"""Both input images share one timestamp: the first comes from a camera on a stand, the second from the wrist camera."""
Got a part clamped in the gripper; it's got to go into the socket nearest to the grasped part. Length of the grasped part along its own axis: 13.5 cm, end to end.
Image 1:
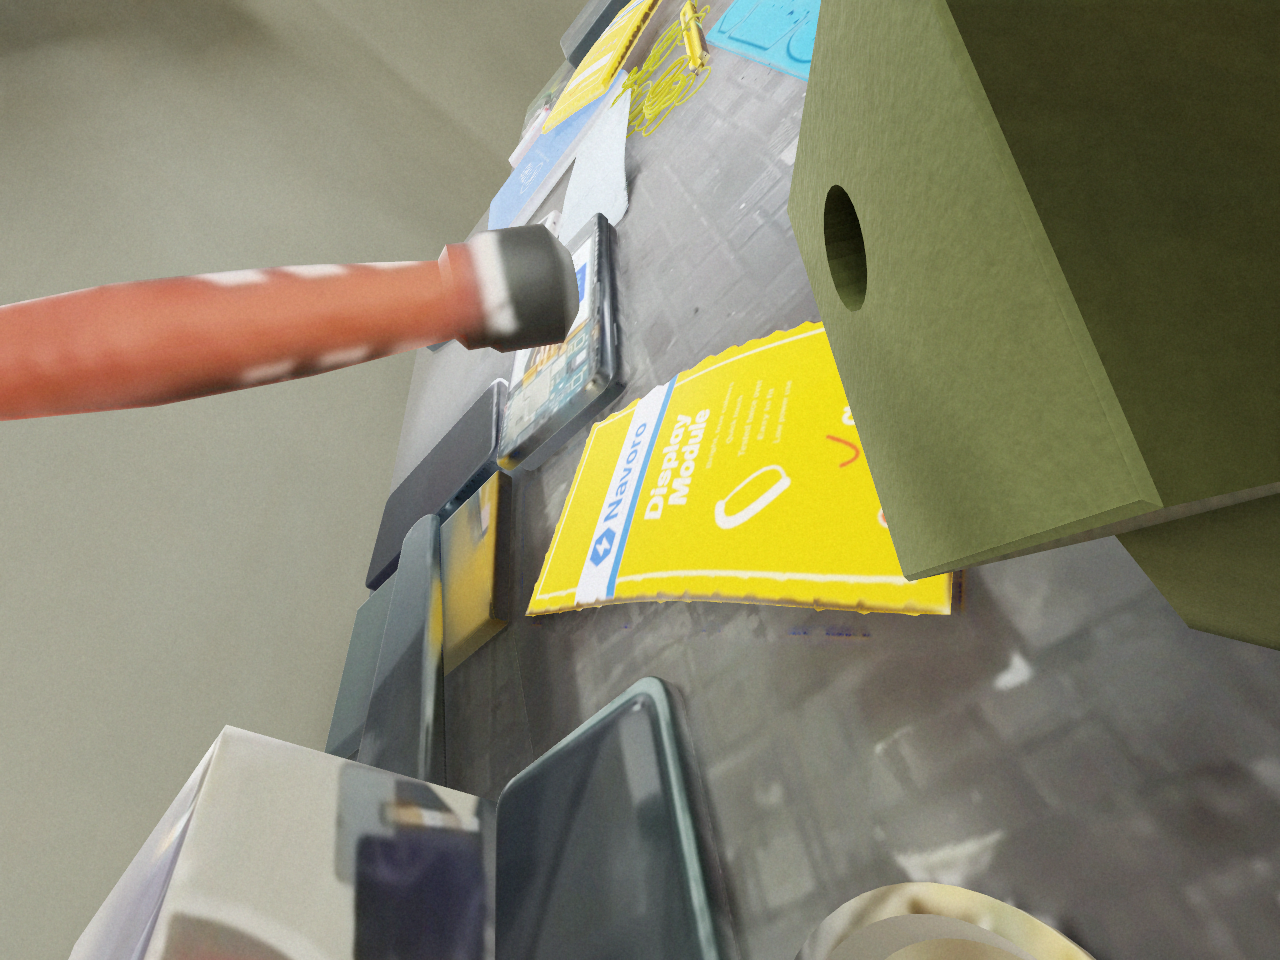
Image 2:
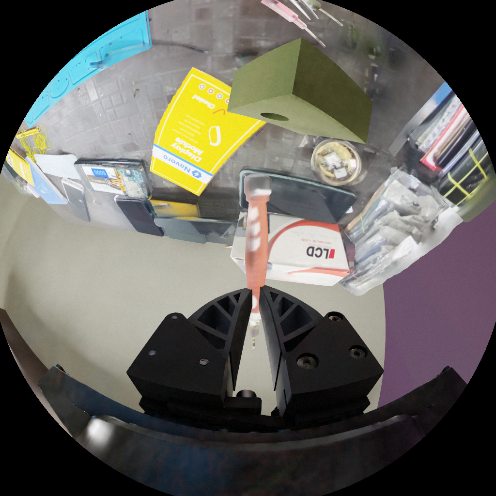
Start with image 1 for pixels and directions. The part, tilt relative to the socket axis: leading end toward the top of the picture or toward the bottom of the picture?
down
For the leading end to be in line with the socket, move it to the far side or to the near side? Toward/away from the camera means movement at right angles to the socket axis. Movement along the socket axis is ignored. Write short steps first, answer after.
Image 1: leading end at [572, 282], socket at [843, 250]
Image 2: leading end at [258, 173], socket at [274, 116]
Let g be the gap along the axis, d the offset away from image 1's camera, and s the offset downward in image 1
s ≈ -4.6 mm
In image 1 it looks 33.5 mm out along the axis: 0.96 g + 0.29 d + 0.01 s = 33.5
In image 2 it looks -3.2 mm across the axis (right is positive): -0.92 d + 0.4 s = -3.2
Solving: g = 34.5 mm, d = 1.5 mm
Answer: near side
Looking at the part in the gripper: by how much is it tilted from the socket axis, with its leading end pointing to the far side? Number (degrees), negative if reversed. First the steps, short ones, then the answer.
If it were straight, the part would be seen about 95° from end-on
It's seen about 82° from end-on
Its rear end leans 95 - 82 = 13° to the near side, so its leading end points to the far side
Answer: +13
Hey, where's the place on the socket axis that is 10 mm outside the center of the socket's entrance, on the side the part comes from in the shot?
[766, 270]
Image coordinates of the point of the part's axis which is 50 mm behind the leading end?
[150, 342]
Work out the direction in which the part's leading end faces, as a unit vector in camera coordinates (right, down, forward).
[0.96, -0.20, 0.19]
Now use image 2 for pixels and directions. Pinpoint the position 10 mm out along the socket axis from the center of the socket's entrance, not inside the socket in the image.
[271, 133]
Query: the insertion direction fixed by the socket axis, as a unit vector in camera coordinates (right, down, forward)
[0.16, -0.85, -0.49]
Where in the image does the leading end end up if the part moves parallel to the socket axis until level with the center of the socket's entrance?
[269, 114]
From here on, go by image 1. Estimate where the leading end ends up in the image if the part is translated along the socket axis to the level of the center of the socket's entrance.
[834, 213]
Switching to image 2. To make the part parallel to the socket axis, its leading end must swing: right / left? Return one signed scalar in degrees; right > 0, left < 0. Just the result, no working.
+10
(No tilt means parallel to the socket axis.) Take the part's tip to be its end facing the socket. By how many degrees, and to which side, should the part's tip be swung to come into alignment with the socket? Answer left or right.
10 degrees, right
